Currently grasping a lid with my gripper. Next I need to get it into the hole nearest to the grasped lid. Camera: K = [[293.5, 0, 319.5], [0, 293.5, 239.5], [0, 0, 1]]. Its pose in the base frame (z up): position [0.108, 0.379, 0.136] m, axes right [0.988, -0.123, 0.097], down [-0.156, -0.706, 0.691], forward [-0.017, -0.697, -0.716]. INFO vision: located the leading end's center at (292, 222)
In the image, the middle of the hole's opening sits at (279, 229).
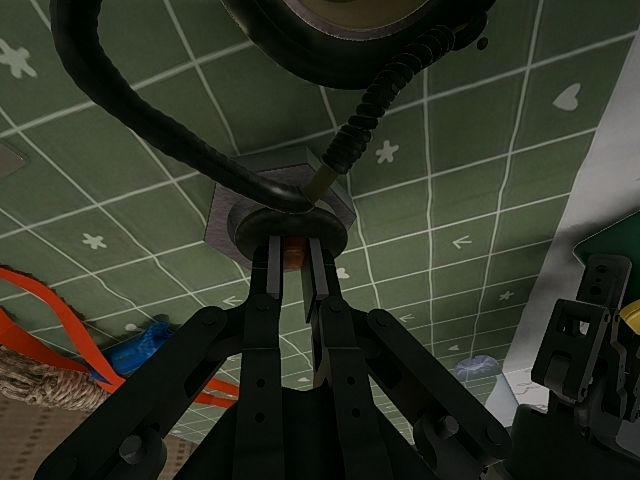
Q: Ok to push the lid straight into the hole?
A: No. Tilt the lid's rear end 13° towards the camera, pivoting on its leading end. Move the lid 7.2 mm left and 10.8 mm away from the camera. Then guide it straight in.
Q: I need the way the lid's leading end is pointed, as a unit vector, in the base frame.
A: [0.06, 0.22, -0.97]
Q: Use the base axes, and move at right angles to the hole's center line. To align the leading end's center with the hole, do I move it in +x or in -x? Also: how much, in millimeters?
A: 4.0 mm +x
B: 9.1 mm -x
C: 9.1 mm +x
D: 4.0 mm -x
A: B
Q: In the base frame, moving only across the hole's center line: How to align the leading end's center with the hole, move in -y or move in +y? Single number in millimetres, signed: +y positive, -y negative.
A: -9.2
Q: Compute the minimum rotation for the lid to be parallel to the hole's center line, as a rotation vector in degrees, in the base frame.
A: [-13, 4, 0]
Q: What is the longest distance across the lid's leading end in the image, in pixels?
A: 90 px
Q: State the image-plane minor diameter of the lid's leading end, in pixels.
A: 54 px
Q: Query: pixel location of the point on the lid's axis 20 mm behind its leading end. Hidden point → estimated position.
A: (292, 254)
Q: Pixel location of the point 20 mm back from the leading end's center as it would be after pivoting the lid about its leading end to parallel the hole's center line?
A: (293, 248)
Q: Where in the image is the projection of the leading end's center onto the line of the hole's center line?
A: (279, 237)
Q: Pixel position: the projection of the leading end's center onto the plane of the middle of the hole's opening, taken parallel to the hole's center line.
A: (291, 215)
